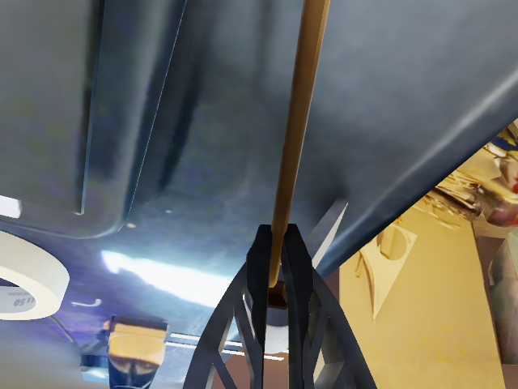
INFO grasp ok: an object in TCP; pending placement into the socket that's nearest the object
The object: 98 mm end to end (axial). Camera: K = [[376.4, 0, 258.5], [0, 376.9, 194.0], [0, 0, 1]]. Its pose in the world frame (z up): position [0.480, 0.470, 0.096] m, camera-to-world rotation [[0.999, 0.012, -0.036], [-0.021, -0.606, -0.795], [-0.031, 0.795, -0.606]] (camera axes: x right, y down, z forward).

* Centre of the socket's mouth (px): (277, 294)
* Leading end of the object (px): (270, 282)
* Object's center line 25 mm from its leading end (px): (277, 240)
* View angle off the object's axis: 32°
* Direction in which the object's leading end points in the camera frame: [-0.07, 0.69, 0.72]
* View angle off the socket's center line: 23°
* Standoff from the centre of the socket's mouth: 8.0 mm
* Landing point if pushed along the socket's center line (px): (268, 291)

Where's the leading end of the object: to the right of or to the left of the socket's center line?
Left

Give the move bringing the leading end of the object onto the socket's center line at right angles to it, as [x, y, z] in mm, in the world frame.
[3.3, -0.2, 1.0]

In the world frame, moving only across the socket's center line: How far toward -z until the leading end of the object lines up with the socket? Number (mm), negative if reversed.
-1.0

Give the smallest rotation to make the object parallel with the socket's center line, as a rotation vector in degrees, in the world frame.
[7, -1, 1]

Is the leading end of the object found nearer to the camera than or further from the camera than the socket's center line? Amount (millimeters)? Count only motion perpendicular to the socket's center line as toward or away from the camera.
0.4 mm further

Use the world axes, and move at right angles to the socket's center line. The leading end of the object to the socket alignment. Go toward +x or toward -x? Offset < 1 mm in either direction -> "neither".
+x

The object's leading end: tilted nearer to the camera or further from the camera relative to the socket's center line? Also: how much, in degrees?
7° nearer

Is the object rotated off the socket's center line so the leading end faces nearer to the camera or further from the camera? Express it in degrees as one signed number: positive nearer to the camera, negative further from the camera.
7

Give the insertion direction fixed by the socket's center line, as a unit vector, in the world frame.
[-0.07, -1.00, 0.00]
